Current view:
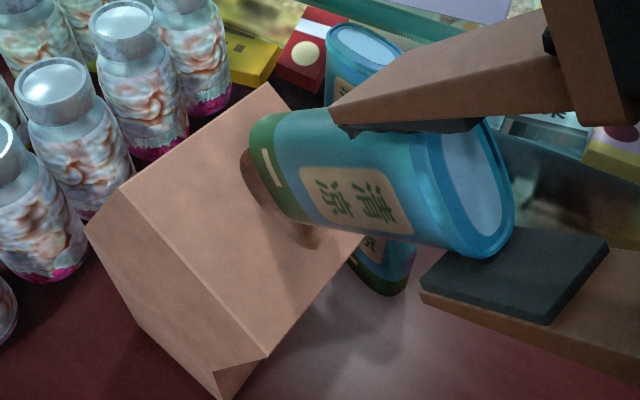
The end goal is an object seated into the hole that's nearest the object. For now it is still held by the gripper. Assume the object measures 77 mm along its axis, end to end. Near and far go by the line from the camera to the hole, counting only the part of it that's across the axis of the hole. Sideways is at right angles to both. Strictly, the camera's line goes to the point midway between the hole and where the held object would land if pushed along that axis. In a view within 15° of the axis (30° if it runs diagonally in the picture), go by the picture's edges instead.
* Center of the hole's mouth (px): (289, 195)
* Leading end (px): (289, 169)
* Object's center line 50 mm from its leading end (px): (391, 174)
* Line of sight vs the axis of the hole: 39°
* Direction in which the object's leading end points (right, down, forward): [-0.57, -0.07, 0.82]
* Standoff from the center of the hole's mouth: 7.5 mm
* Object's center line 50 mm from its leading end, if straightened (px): (387, 98)
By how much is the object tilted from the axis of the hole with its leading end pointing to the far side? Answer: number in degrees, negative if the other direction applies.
13
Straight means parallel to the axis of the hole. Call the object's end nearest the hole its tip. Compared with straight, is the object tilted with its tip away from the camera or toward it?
It's tilted with its tip away from the camera.
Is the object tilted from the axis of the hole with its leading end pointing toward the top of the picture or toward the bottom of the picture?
Up
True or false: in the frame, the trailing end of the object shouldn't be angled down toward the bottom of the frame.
True
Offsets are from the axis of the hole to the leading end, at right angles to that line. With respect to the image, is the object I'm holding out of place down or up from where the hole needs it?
up
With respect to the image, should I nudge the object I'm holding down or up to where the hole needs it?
down
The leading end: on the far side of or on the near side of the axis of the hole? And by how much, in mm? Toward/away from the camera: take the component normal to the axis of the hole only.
0.0 mm
